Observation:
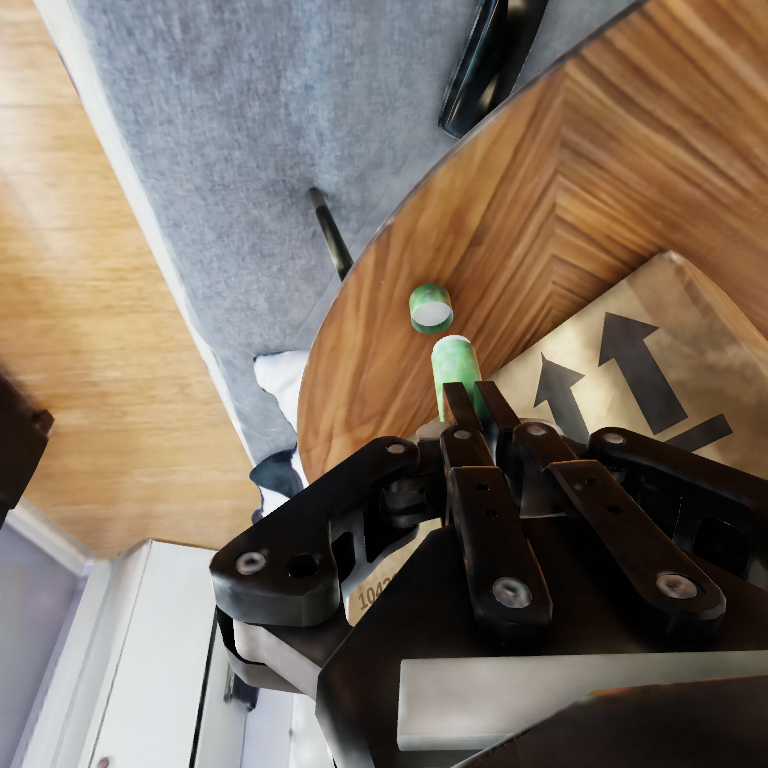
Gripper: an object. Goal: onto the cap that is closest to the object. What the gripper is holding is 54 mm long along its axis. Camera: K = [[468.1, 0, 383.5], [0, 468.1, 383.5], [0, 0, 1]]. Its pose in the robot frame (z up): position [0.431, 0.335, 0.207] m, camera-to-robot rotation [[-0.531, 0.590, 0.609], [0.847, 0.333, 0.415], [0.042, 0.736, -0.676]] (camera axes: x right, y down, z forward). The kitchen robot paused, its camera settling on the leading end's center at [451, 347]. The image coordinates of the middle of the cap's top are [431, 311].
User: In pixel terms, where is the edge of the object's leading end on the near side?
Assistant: [449, 333]
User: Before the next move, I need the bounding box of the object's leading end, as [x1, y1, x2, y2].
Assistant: [432, 333, 470, 361]
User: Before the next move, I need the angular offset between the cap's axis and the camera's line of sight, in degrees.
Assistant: 39
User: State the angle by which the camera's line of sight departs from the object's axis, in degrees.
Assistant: 45
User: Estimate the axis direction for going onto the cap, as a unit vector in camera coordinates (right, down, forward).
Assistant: [-0.04, -0.74, 0.68]
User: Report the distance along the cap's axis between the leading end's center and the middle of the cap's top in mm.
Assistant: 18 mm
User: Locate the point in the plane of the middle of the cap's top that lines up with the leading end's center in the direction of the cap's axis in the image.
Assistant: [445, 319]
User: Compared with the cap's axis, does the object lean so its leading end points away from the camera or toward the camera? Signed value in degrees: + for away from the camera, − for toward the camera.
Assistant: -1
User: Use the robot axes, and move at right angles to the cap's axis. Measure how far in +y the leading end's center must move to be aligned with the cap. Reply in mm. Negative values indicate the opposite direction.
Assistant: -8
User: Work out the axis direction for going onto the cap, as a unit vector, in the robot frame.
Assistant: [0.00, 0.00, -1.00]
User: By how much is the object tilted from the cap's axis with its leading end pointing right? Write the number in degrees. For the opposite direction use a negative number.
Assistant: 0
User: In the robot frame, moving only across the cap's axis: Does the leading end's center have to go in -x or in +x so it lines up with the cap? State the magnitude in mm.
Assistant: 0 mm
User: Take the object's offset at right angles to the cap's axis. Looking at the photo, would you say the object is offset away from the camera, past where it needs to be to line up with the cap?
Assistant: Yes
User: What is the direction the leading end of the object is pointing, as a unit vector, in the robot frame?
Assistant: [-0.01, -0.01, -1.00]
